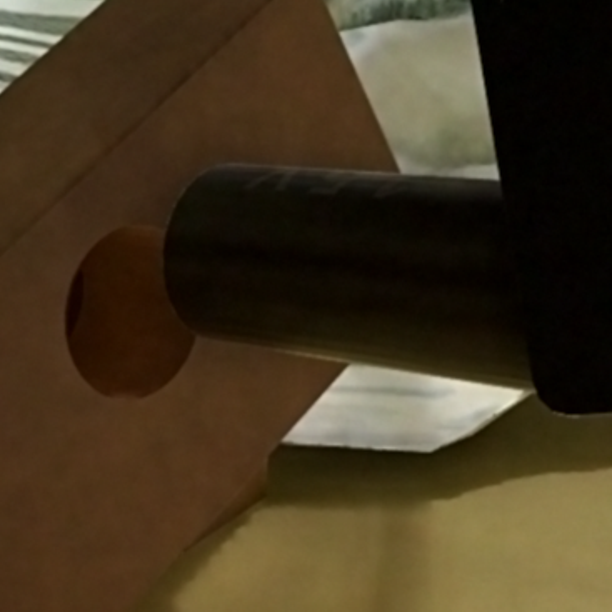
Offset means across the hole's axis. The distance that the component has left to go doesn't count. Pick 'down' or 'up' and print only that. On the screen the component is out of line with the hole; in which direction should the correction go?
down
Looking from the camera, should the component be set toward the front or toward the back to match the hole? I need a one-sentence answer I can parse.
It should be set toward the back.
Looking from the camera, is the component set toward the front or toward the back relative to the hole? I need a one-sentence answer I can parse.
It is set toward the front.
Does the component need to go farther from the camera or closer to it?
Farther from the camera, by 1.9 mm.
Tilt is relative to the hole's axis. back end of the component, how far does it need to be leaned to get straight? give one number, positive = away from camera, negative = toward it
-6°
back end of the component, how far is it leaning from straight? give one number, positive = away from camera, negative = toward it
+6°
